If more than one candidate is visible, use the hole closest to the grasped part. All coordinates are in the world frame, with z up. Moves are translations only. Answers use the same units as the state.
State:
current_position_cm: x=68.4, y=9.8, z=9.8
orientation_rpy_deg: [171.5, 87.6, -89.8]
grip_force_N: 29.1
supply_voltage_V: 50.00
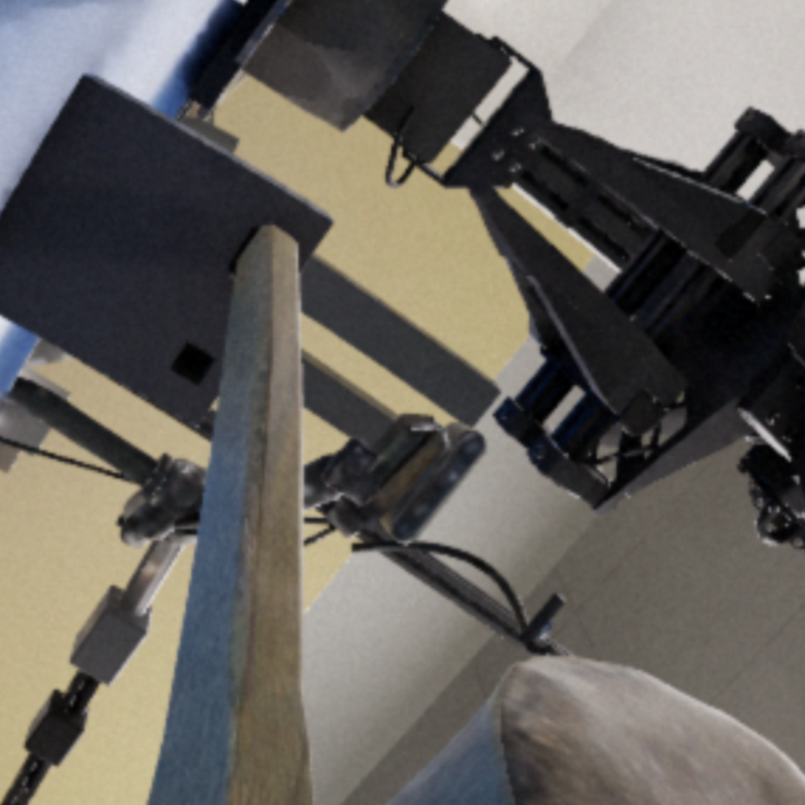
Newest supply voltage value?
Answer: 50.00 V
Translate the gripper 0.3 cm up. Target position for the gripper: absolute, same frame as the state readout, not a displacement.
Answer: x=68.4, y=9.8, z=10.1
